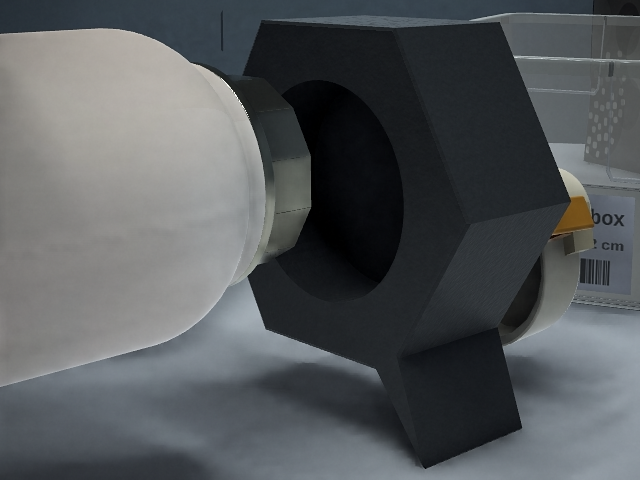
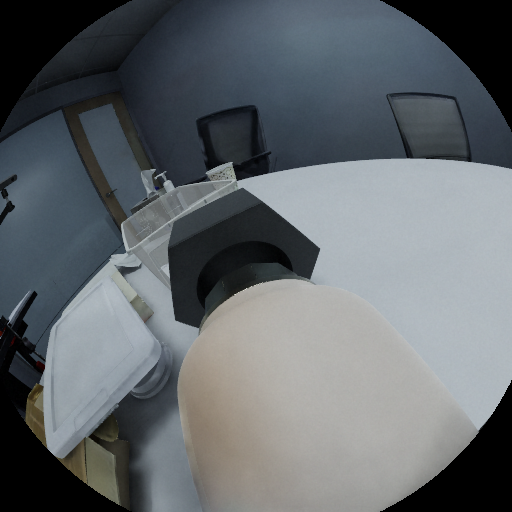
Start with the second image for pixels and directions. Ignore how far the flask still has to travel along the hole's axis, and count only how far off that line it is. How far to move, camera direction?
11.8 mm away from the camera.
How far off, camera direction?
11.8 mm too close to the camera.
